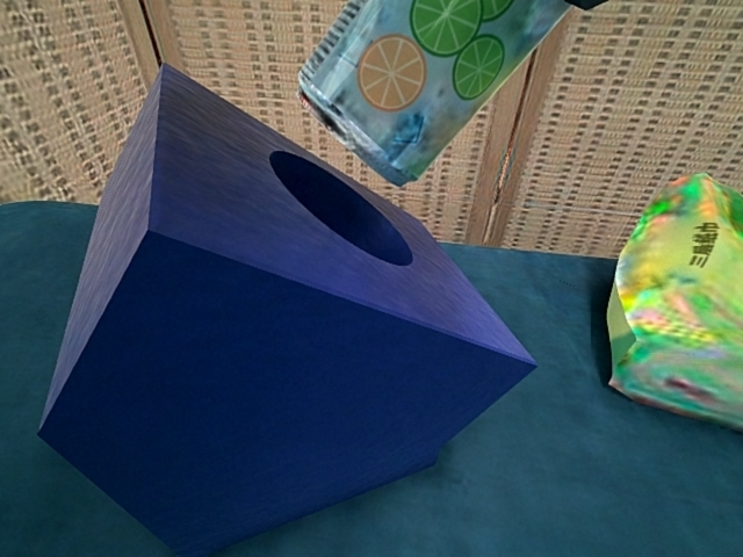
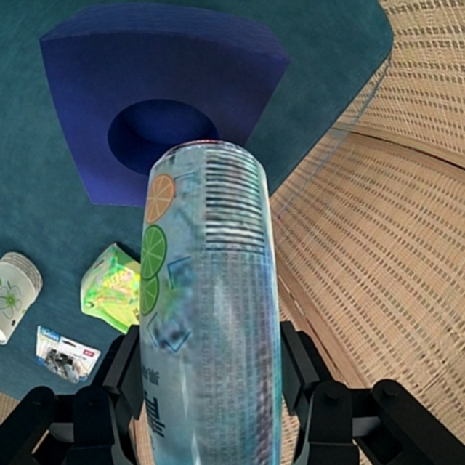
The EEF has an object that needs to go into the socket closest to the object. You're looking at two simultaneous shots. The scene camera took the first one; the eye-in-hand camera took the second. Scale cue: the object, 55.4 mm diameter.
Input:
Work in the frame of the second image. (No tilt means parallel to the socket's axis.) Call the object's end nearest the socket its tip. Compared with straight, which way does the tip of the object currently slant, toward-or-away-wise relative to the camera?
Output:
Toward the camera
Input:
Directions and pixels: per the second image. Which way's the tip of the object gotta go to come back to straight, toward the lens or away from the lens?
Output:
Away
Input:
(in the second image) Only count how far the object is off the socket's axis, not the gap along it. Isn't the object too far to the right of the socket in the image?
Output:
Yes
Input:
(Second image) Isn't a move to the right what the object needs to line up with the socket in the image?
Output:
No
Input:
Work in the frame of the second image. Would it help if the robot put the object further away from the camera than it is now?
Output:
No
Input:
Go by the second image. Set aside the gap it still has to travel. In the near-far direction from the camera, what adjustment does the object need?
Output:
Move it nearer the camera.
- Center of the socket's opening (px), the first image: (346, 206)
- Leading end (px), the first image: (350, 142)
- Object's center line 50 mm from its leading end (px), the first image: (447, 20)
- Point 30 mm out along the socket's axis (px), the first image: (402, 132)
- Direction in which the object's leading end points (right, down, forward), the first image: [-0.65, 0.69, 0.31]
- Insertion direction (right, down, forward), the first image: [-0.61, 0.71, 0.35]
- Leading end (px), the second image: (207, 172)
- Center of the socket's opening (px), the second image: (162, 145)
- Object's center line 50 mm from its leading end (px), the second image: (208, 276)
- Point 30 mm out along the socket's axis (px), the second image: (155, 194)
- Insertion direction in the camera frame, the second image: [-0.06, -0.92, 0.38]
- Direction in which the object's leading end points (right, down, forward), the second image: [-0.04, -0.95, 0.32]
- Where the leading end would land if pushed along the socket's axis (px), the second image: (207, 150)
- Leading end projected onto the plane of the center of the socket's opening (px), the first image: (327, 175)
